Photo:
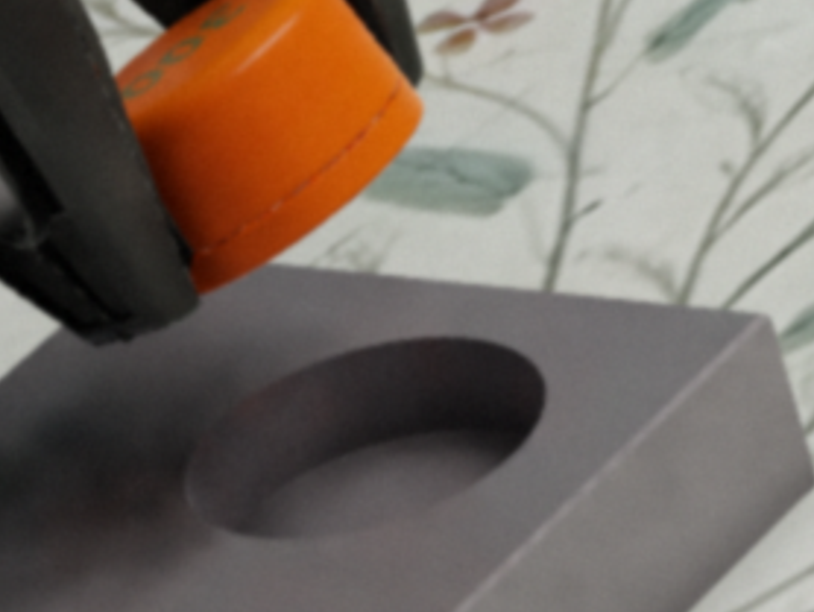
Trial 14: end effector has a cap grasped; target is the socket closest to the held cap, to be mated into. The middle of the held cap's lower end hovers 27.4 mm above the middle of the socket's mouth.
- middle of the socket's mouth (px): x=364, y=436
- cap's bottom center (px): x=295, y=198
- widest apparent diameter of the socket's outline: 376 px
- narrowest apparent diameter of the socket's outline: 174 px
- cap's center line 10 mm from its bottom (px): x=232, y=116
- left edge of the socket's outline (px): x=185, y=493
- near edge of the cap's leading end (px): x=298, y=242
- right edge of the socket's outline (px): x=543, y=378
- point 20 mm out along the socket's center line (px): x=307, y=258
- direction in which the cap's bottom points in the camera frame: [0.59, 0.77, 0.24]
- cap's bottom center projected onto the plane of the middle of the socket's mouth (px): x=373, y=443
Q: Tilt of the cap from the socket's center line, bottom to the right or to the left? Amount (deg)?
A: 19° right
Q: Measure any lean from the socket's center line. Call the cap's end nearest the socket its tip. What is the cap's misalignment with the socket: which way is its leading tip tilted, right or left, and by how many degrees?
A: Right, 19 degrees
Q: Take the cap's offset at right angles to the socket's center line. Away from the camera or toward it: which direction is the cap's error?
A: Toward the camera.
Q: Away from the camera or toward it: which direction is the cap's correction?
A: Away from the camera.
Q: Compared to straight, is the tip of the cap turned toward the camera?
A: Yes
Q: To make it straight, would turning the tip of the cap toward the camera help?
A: No
